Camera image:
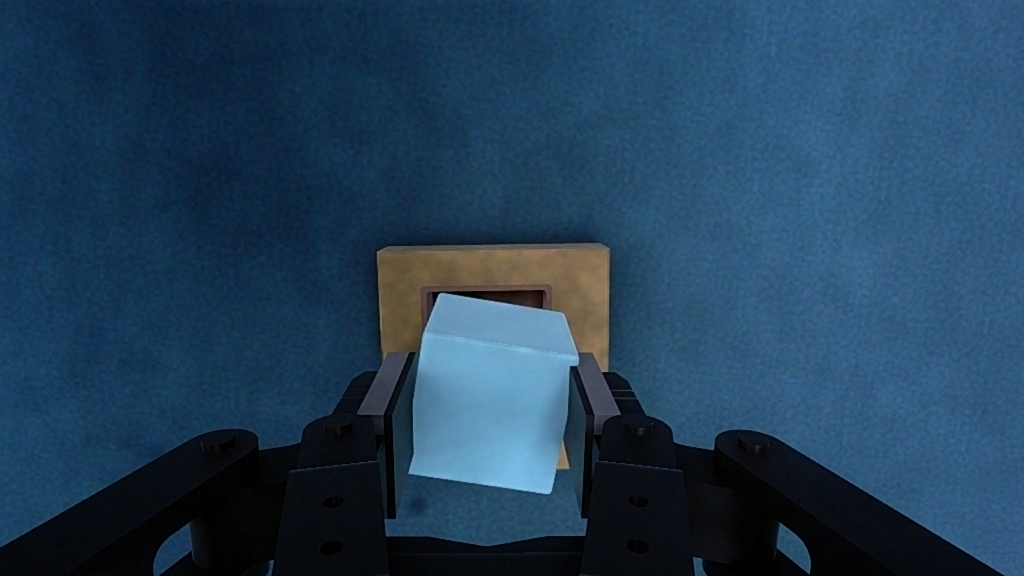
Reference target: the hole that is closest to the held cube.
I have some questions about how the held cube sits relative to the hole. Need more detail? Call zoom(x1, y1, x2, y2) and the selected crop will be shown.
zoom(350, 250, 580, 480)
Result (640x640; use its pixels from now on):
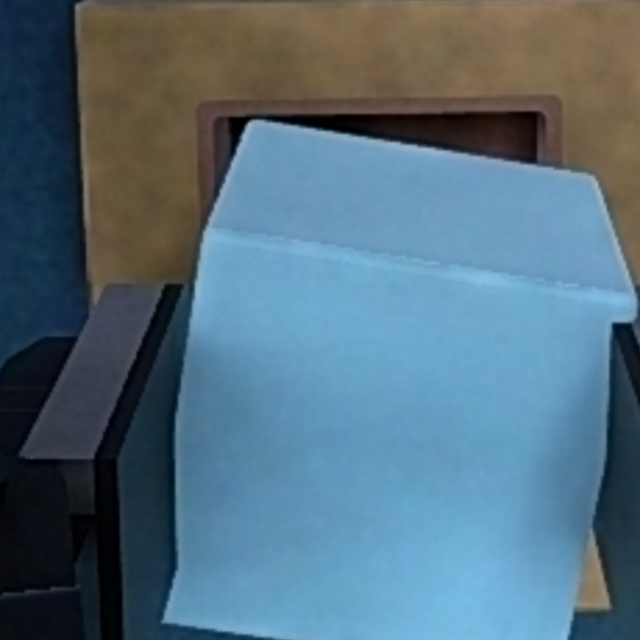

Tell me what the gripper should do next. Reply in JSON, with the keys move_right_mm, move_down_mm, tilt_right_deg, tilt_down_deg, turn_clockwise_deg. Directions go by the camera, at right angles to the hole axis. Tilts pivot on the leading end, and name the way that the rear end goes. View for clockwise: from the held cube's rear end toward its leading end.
{"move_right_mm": -1.7, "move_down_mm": 1.5, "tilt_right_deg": 0, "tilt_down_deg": -5, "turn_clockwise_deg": -11}
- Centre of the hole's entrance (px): (382, 275)
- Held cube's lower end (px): (395, 308)
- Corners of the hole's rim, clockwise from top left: (212, 116), (546, 111), (548, 429), (223, 435)
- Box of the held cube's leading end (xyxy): [199, 115, 597, 490]
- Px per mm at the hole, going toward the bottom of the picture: 8.5
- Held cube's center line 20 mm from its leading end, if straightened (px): (391, 367)
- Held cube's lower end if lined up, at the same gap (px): (378, 322)
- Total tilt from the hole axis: 5°
